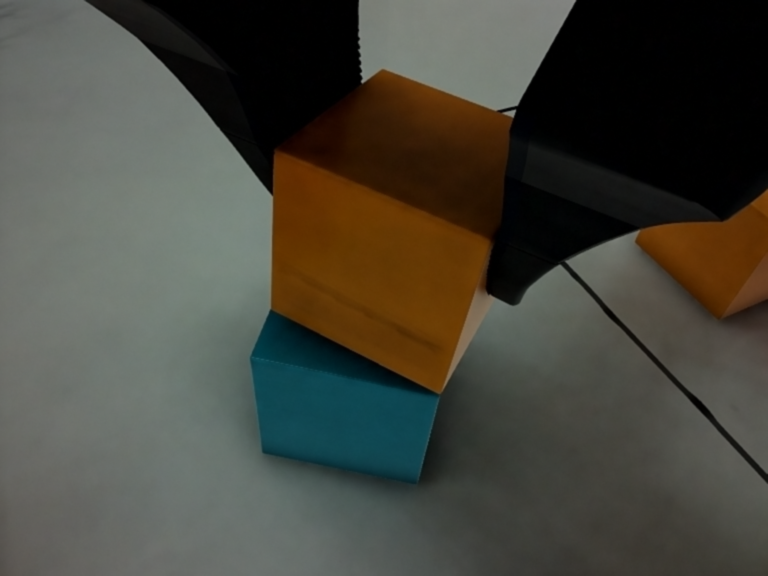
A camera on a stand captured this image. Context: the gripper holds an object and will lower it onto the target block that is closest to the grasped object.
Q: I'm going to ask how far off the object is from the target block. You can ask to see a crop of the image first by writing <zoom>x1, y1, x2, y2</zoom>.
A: <zoom>160, 80, 610, 530</zoom>
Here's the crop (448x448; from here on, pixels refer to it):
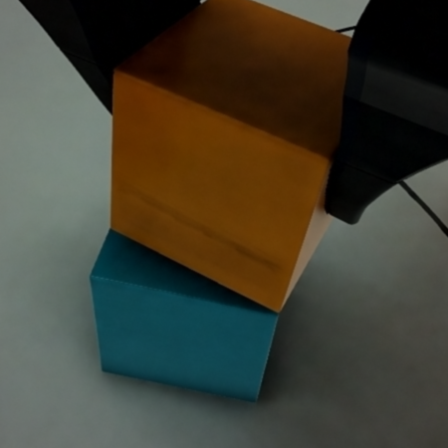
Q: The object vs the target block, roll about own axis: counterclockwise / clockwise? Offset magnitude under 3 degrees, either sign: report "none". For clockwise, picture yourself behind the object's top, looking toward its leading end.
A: clockwise
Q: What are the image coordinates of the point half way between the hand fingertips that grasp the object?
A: [258, 140]
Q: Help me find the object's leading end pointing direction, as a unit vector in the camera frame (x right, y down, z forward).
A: [-0.14, 0.71, 0.69]
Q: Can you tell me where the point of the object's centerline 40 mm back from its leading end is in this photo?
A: [266, 60]
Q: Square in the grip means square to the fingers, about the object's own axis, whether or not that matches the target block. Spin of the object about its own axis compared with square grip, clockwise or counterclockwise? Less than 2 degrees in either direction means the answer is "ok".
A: ok
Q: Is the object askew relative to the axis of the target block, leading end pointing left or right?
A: left
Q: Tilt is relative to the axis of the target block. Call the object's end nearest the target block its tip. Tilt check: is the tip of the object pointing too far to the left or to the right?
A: left
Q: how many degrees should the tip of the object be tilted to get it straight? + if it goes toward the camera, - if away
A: -3°
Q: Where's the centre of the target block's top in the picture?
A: [202, 225]
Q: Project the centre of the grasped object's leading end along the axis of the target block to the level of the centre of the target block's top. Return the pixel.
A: [232, 222]
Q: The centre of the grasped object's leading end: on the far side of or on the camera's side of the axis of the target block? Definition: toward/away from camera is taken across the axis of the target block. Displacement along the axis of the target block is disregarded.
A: far side
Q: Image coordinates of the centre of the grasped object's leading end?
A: [233, 213]
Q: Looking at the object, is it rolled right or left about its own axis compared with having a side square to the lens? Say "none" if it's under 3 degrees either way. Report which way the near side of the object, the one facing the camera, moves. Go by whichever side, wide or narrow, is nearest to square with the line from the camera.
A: left
